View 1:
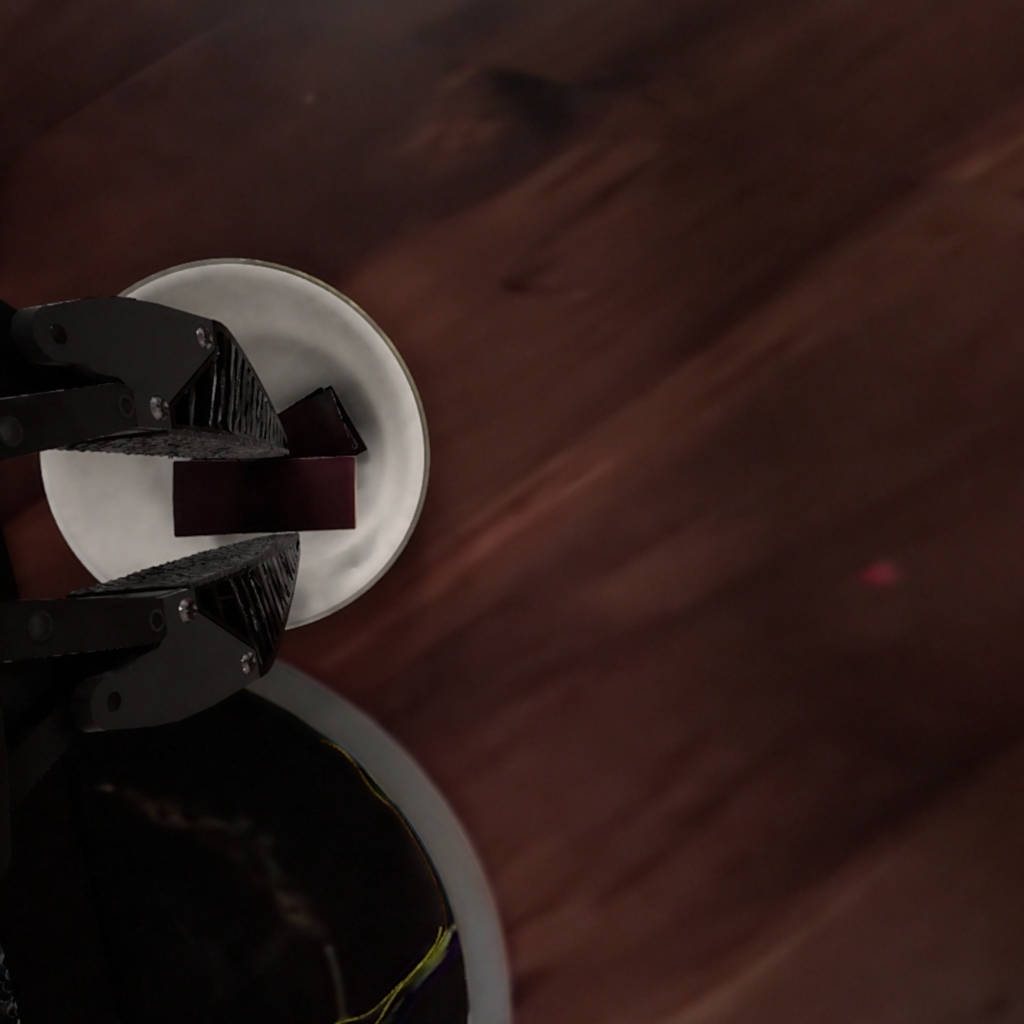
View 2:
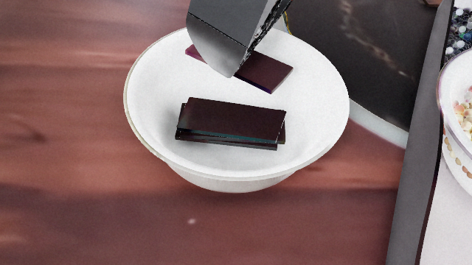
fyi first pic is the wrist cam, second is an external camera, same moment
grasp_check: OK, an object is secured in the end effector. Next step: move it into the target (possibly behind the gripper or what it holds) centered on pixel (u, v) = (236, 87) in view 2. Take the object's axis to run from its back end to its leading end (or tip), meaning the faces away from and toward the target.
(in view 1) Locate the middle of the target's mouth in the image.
(241, 449)

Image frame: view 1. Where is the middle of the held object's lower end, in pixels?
(267, 496)

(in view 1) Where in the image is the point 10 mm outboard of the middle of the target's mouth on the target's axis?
(231, 448)

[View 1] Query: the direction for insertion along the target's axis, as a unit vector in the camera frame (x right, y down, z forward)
[-0.12, -0.06, 0.99]

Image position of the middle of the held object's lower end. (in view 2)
(238, 62)

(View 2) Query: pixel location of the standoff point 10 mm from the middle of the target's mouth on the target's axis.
(237, 72)

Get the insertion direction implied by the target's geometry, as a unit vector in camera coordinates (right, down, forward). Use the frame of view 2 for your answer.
[-0.06, 0.65, 0.76]

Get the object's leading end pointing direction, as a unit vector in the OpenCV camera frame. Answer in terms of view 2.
[-0.07, 0.65, 0.76]

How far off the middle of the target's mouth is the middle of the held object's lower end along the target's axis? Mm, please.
3 mm

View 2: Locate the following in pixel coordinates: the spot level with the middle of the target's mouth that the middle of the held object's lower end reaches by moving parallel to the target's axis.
(238, 67)

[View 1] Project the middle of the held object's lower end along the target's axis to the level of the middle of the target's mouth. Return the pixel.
(270, 495)

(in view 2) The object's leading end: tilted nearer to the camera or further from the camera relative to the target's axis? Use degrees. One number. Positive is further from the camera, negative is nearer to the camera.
0.1

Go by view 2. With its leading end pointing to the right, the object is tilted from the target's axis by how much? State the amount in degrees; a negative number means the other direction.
-0.5

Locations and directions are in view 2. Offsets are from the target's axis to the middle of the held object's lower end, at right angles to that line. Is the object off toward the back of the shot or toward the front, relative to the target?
Toward the back

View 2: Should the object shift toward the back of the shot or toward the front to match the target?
Toward the front

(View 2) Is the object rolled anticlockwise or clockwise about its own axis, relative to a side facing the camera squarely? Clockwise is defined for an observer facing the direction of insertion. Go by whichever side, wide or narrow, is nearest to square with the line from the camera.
clockwise

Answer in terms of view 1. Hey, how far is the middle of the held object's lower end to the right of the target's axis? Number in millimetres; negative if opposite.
8
